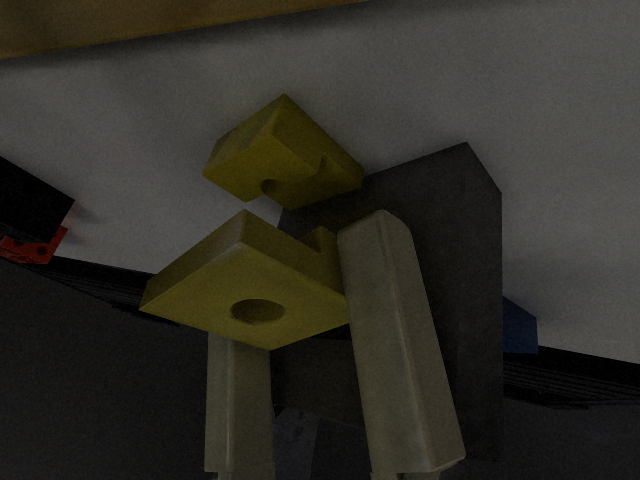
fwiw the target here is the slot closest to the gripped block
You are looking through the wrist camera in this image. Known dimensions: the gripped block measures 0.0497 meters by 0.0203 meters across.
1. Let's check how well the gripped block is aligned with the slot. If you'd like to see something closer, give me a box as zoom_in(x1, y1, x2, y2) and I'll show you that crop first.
zoom_in(130, 150, 440, 460)
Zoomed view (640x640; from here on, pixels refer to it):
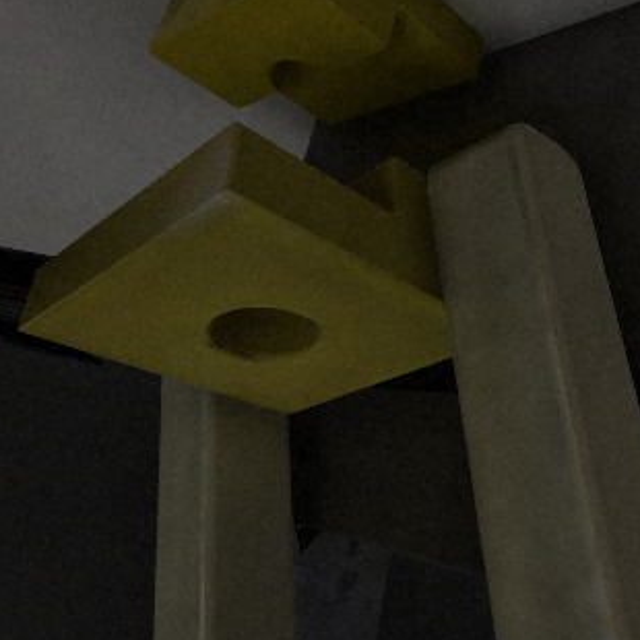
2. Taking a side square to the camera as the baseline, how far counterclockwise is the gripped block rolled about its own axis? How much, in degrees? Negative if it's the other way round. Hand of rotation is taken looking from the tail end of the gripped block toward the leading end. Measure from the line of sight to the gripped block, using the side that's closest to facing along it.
35
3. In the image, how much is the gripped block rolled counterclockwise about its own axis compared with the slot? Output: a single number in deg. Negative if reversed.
17
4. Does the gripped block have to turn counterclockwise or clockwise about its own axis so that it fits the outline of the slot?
Clockwise
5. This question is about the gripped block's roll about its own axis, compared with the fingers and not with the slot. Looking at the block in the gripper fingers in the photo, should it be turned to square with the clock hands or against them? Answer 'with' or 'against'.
with
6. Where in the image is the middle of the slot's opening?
(437, 334)
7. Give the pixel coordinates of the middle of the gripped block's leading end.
(386, 325)
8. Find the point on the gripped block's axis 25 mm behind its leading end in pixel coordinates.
(275, 274)
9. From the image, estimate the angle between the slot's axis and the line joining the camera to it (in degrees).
44
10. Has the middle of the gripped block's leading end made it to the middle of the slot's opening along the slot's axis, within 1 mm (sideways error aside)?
No
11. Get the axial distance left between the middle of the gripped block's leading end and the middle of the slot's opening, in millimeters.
12.5
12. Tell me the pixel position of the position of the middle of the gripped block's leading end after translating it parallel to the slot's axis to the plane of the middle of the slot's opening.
(431, 346)
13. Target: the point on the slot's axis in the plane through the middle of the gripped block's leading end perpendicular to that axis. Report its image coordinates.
(392, 311)
